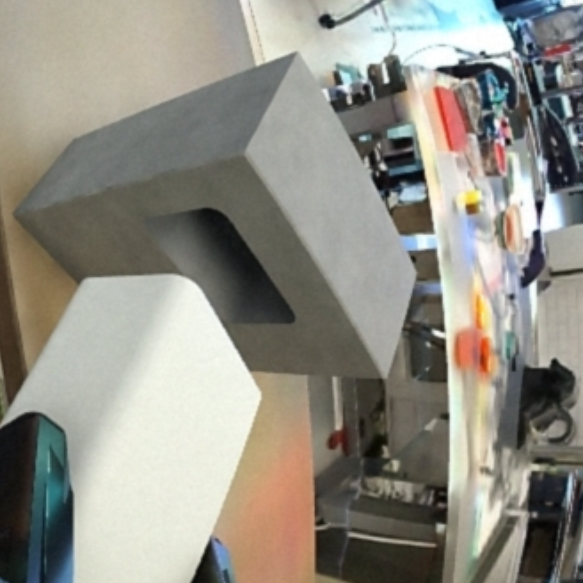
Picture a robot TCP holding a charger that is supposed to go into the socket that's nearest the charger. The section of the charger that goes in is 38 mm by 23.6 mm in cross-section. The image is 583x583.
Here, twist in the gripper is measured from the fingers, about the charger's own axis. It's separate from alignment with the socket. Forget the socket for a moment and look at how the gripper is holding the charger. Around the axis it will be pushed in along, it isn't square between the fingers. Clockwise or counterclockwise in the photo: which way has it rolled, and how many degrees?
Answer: clockwise, 10 degrees
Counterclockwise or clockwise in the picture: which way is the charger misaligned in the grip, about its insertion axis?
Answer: clockwise
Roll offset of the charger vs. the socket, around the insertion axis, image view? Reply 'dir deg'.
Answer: cw 10
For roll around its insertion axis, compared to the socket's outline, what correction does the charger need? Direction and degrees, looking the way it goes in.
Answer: Counterclockwise 10°
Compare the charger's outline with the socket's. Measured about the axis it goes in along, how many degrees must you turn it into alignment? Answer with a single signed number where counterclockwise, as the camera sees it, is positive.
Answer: +10 degrees
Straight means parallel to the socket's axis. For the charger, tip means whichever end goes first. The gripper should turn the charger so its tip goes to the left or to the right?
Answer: So the tip goes to the right.
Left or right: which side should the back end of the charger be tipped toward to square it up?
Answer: Left
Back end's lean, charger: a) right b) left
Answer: a
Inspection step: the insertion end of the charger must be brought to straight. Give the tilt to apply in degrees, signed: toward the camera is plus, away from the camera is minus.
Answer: 4°
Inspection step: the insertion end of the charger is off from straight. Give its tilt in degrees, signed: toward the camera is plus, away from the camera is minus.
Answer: -4°
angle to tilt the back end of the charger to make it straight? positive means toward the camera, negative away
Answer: -4°
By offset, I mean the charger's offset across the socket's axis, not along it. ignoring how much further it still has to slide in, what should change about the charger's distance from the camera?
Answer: make it farther
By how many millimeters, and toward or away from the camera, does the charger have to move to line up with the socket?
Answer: 21 mm away from the camera.
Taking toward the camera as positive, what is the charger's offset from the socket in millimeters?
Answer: 21 mm
